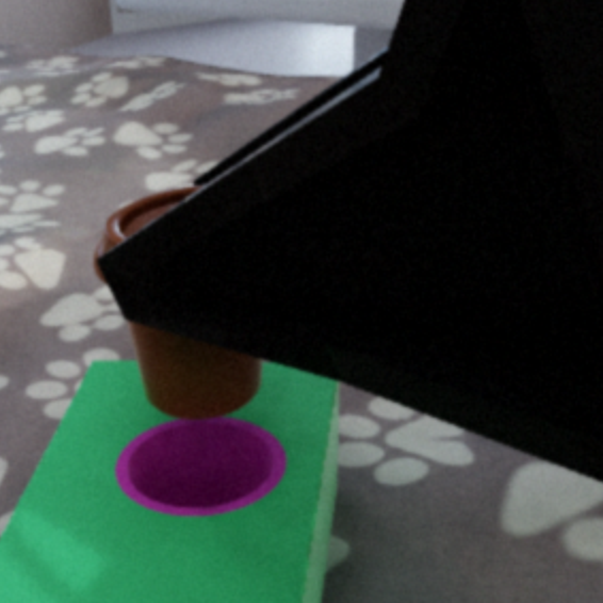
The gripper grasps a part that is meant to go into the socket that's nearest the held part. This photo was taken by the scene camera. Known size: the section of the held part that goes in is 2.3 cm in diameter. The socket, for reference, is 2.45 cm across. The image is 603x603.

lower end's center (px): (202, 392)
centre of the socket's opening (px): (199, 462)
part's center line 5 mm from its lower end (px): (200, 367)
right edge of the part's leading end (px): (261, 386)
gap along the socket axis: 8 mm
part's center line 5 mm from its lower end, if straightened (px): (201, 367)
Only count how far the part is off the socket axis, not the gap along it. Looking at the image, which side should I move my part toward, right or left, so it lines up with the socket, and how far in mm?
Left, 2 mm
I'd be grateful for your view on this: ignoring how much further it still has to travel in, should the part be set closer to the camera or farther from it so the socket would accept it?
closer
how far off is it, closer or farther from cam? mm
farther, 10 mm
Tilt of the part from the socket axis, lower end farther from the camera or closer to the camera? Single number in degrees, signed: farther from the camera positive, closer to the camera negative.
-2
